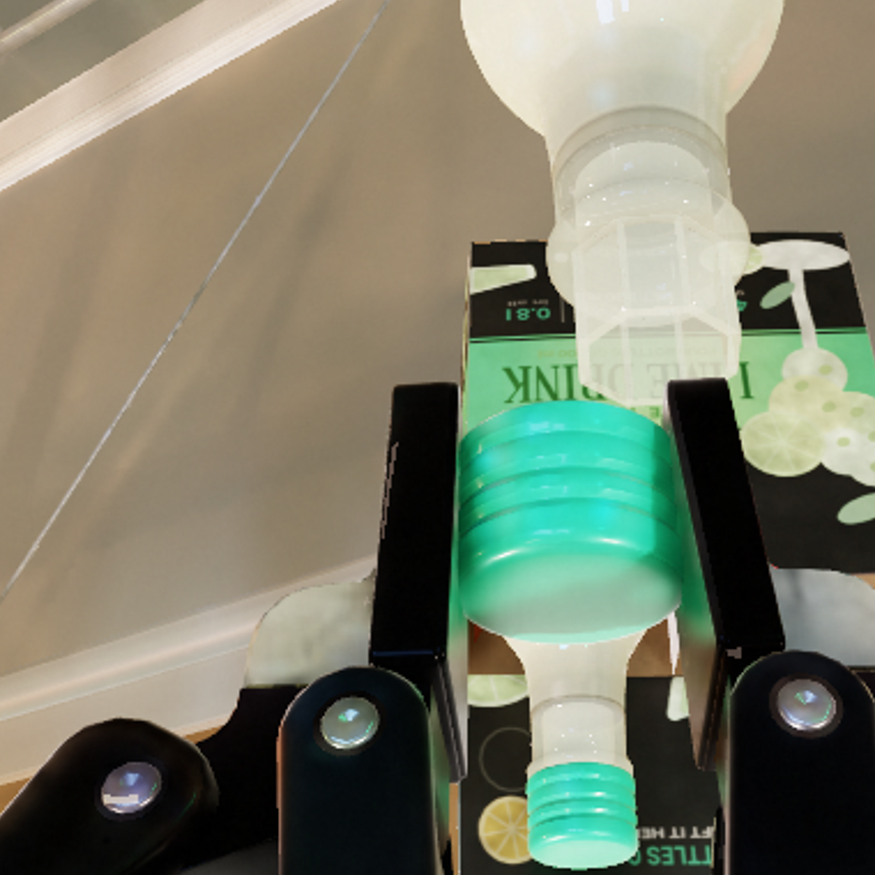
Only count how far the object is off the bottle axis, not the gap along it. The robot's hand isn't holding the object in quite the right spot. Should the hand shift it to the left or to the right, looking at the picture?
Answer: It should shift it to the right.

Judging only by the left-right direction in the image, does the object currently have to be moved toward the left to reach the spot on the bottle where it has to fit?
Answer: No

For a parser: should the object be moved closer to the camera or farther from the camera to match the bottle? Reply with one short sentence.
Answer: It should be moved closer to the camera.

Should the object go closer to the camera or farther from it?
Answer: Closer

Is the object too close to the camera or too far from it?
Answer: Too far
